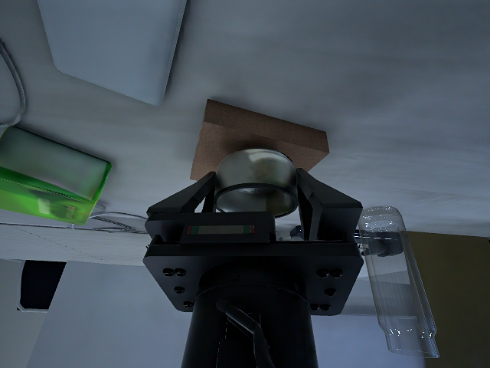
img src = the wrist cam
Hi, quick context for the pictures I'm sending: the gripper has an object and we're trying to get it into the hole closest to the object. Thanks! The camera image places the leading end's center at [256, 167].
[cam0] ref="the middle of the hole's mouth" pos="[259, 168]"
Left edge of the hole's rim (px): [225, 168]
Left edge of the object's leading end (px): [221, 167]
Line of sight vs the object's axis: 57°
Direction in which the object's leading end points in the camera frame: [0.04, -0.88, 0.48]
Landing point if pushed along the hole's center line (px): [256, 154]

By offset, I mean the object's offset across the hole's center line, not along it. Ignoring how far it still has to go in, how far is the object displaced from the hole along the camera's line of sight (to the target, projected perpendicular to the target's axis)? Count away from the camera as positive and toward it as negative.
-26 mm

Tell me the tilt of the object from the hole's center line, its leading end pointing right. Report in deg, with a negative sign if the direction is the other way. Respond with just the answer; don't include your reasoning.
0

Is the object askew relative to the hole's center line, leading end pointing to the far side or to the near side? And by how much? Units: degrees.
Far side, 1°

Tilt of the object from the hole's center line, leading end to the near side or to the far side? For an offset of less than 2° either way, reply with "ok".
ok
